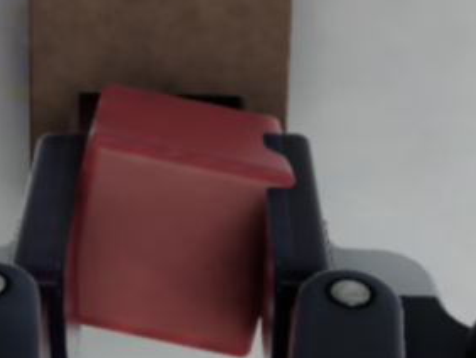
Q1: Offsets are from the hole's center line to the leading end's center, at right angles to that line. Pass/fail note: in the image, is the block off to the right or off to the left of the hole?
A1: Off to the right

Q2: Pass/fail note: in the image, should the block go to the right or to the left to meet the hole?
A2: To the left

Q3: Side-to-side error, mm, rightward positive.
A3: 3.0 mm

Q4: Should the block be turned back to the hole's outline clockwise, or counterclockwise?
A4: counterclockwise

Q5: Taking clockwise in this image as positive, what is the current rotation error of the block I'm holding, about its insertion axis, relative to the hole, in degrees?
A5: +11°

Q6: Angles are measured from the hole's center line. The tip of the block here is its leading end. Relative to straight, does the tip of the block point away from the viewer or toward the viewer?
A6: toward

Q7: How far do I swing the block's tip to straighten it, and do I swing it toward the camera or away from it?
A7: 5°, away from the camera

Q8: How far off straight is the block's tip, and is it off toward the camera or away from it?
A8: 5°, toward the camera

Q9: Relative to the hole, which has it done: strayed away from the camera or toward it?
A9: toward

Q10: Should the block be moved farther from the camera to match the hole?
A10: Yes

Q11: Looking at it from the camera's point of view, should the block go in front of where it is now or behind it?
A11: behind
